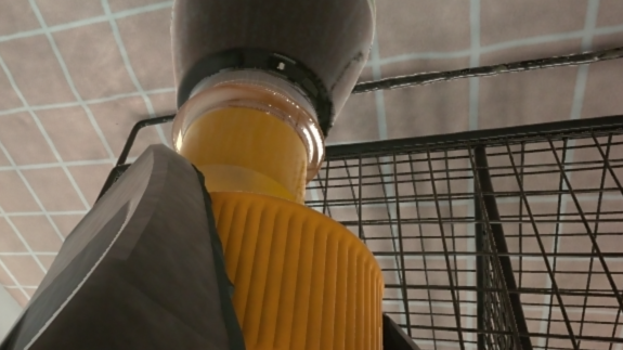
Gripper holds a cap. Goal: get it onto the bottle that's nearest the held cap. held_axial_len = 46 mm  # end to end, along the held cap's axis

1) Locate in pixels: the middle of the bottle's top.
[230, 215]

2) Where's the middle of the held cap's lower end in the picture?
[253, 270]

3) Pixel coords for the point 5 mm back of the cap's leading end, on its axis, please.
[247, 304]

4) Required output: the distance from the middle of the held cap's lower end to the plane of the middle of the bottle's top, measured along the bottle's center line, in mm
19.3 mm

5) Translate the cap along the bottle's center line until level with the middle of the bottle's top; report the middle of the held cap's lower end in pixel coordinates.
[267, 169]

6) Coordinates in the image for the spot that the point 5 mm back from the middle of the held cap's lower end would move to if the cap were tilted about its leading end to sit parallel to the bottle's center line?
[248, 303]

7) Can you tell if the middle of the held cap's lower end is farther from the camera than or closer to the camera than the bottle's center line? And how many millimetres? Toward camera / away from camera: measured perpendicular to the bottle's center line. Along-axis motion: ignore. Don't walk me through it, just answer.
Closer, 13.2 mm

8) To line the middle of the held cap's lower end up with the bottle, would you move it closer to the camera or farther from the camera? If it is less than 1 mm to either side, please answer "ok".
Farther

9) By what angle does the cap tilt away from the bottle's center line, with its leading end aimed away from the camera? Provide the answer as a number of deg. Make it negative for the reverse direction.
-1.4
